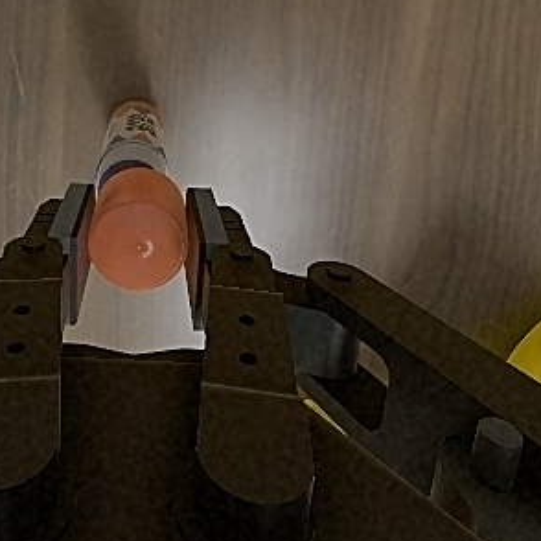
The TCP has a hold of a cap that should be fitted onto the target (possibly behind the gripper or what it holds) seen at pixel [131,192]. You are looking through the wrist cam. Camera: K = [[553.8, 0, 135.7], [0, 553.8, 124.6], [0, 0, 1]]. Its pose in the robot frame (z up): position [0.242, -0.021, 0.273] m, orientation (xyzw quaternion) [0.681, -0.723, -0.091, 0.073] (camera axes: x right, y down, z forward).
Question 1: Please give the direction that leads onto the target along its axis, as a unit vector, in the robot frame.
[0.00, 0.00, -1.00]
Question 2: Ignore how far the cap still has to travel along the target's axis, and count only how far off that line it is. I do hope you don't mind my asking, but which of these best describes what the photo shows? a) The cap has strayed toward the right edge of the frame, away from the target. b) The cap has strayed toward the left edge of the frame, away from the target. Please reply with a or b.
a
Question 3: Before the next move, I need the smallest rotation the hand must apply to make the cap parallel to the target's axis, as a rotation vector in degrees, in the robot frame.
[1, 0, 0]
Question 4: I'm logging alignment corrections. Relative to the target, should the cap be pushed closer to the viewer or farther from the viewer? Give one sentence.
It should be pushed farther from the viewer.
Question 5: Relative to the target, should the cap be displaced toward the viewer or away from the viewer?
Away from the viewer
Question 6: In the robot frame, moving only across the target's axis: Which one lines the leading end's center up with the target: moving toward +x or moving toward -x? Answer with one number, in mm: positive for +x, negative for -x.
-2
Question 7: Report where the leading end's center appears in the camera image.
(140, 210)
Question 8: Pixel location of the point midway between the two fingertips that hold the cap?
(139, 227)
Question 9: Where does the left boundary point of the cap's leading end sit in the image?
(95, 207)
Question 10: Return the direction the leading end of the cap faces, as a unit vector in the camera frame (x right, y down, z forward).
[0.03, -0.23, 0.97]
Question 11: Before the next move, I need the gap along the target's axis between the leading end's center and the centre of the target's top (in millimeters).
21 mm
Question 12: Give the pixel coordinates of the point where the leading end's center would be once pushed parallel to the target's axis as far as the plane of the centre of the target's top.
(141, 187)
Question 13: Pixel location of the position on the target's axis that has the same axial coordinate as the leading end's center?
(129, 215)
